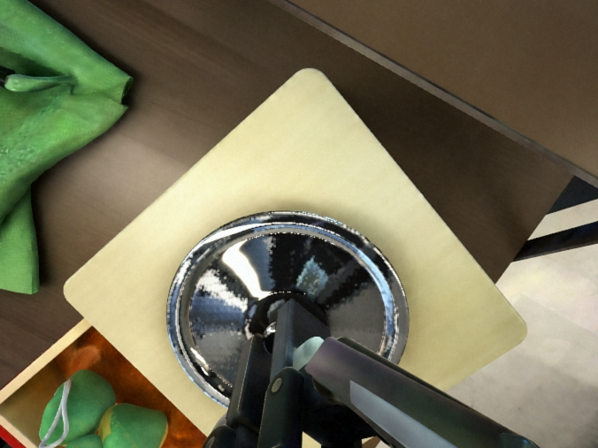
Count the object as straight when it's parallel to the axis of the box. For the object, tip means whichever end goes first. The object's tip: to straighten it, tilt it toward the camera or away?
Away, by 2°.
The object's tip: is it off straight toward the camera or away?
Toward, by 2°.
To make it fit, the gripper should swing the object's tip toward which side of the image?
Right
